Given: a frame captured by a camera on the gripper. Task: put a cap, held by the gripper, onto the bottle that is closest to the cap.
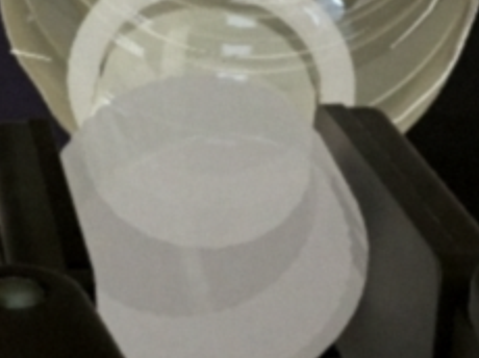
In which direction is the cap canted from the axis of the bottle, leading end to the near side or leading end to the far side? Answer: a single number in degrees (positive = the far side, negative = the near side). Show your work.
Leading end at (189, 206)
10 mm back along its center line: (209, 255)
If it were straight, that would be at (179, 263)
The difference has a component of 11.6 px to the near side
At about 8.64 px/mm, that's 11.6 / 8.64 = 1.3 mm
Its tail end leans asin(1.3 / 10) = 7° that way, so its leading end points to the far side
=> 7

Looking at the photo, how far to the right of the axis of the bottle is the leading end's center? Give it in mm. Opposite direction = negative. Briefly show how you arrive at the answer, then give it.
Leading end at (189, 206), bottle at (195, 154)
Gap along the axis ≈ 10.6 mm
Pushed straight on, it lands at (199, 151)
Its miss has a component of 2.8 px right
Scale that way ≈ 9.66 px/mm
Offset = 2.8 / 9.66 = 0.3 mm
=> 0.3

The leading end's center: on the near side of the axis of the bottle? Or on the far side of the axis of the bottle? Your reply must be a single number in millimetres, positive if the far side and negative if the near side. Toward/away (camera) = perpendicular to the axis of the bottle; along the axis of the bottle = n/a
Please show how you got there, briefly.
Leading end at (189, 206), bottle at (195, 154)
Gap along the axis ≈ 10.6 mm
Pushed straight on, it lands at (199, 151)
Its miss has a component of 3.9 px to the near side
Scale that way ≈ 8.03 px/mm
Offset = 3.9 / 8.03 = 0.5 mm
=> -0.5

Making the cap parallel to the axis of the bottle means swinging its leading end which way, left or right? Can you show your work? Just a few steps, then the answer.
Leading end at (189, 206)
10 mm back along its center line: (209, 255)
If it were straight, that would be at (179, 263)
The difference has a component of 27.9 px right
At about 10.81 px/mm, that's 27.9 / 10.81 = 2.6 mm
Its tail end leans asin(2.6 / 10) = 15° that way, so its leading end points left
=> right
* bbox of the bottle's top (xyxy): [83, 55, 312, 248]
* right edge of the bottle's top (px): (311, 176)
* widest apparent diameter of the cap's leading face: 294 px
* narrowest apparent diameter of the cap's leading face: 255 px
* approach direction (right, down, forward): [0.27, -0.46, 0.85]
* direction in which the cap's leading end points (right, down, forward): [0.00, -0.37, 0.93]
